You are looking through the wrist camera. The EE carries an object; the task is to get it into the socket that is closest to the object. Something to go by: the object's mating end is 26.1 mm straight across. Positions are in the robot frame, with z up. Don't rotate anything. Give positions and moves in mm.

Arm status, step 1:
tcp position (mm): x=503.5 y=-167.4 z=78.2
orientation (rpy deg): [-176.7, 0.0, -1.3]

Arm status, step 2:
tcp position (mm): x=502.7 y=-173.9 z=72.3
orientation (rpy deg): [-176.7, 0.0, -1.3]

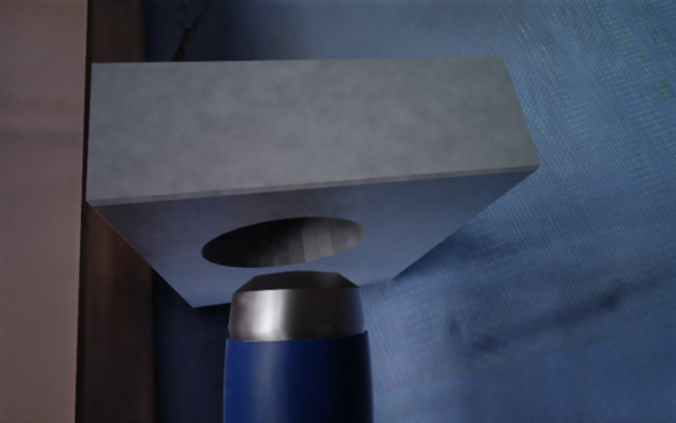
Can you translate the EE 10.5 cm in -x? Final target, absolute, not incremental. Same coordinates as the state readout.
x=397.7 y=-173.9 z=72.3
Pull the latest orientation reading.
[-176.7, 0.0, -1.3]
